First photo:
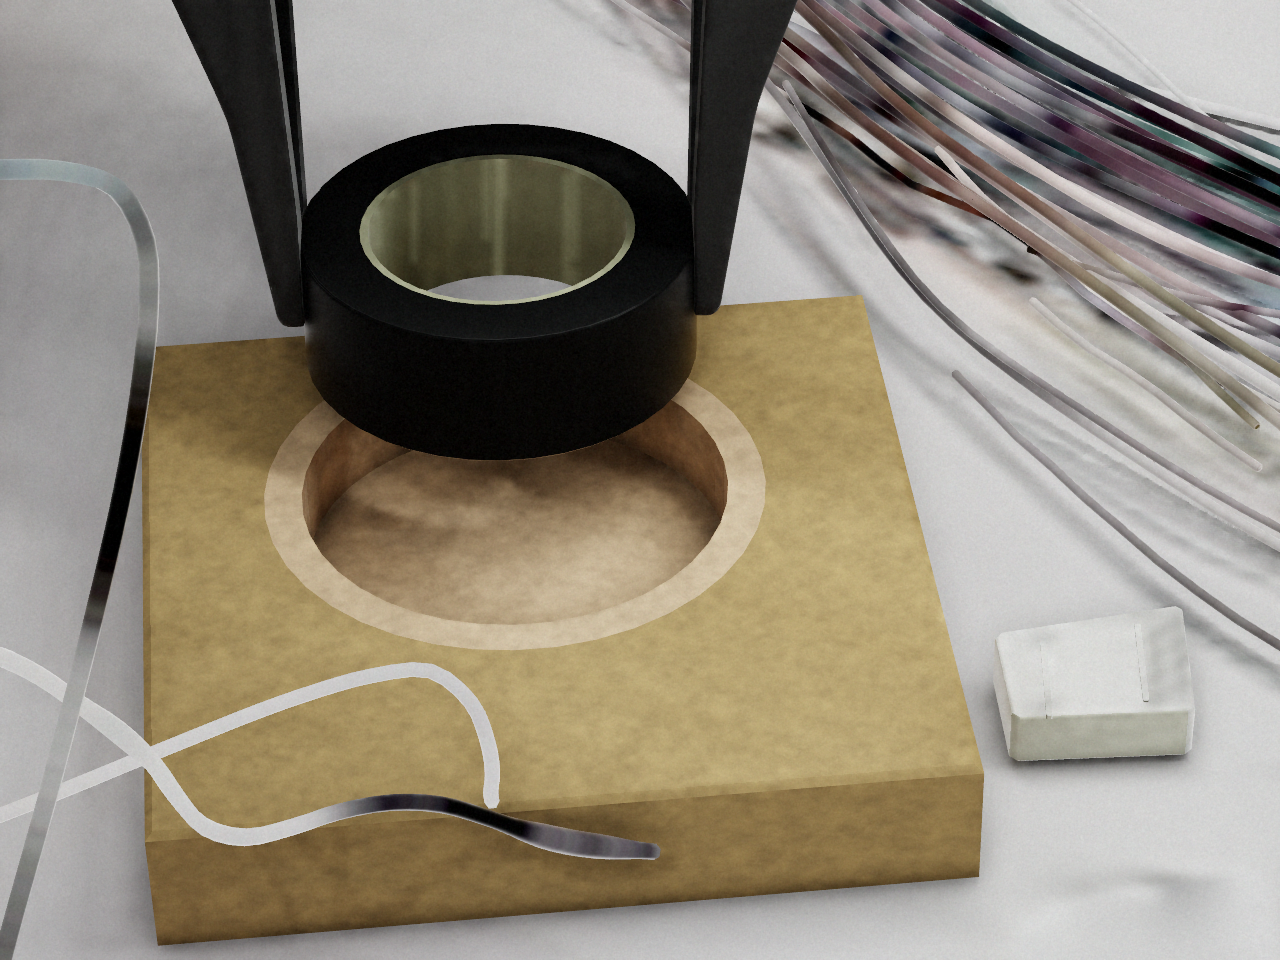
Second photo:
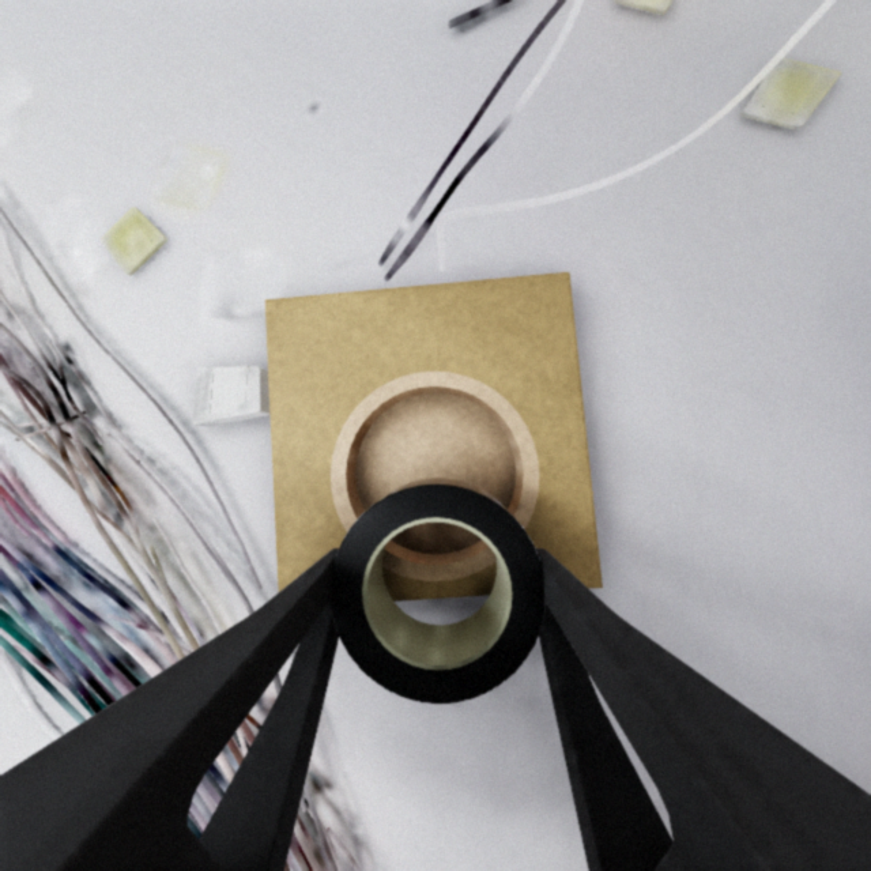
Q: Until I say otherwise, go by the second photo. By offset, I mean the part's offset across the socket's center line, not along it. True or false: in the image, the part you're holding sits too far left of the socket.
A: False

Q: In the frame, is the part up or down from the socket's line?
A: It's down from the line in the frame.
